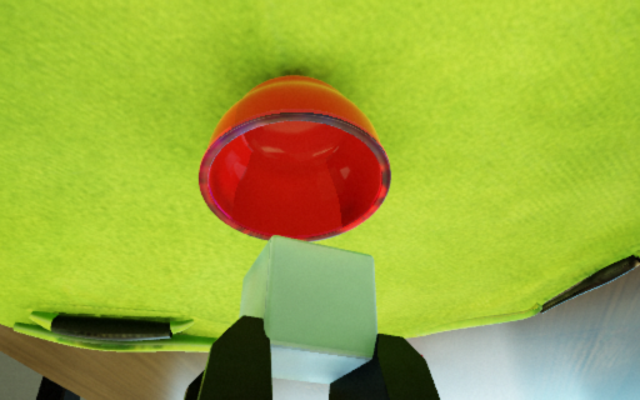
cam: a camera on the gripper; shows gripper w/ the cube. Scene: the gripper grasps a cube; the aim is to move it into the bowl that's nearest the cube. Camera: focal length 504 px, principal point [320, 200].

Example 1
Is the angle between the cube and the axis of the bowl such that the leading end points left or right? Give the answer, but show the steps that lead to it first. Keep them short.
Leading end at [306, 265]
20 mm back along its center line: [303, 350]
If it were straight, that would be at [309, 345]
The difference has a component of 5.9 px left
At about 4.74 px/mm, that's 5.9 / 4.74 = 1.2 mm
Its rear end leans asin(1.2 / 20) = 3° that way, so its leading end points right
Answer: right
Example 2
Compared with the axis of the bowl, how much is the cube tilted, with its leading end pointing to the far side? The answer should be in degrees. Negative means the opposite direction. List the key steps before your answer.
If it were straight, the cube would be seen about 57° from end-on
It's seen about 64° from end-on
Its rear end leans 64 - 57 = 7° to the far side, so its leading end points to the near side
Answer: -7
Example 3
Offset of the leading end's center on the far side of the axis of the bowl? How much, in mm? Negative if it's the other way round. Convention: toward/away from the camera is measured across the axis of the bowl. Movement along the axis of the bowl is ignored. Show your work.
Leading end at [306, 265], bowl at [296, 187]
Gap along the axis ≈ 18.2 mm
Pushed straight in, it lands at [303, 205]
Its miss has a component of 18.4 px to the far side
Scale that way ≈ 2.59 px/mm
Offset = 18.4 / 2.59 = 7.1 mm
Answer: 7.1
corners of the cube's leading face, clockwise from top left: [271, 232], [375, 254], [333, 291], [242, 275]
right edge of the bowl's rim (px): [381, 184]
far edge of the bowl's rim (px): [298, 238]
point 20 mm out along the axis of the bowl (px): [297, 254]
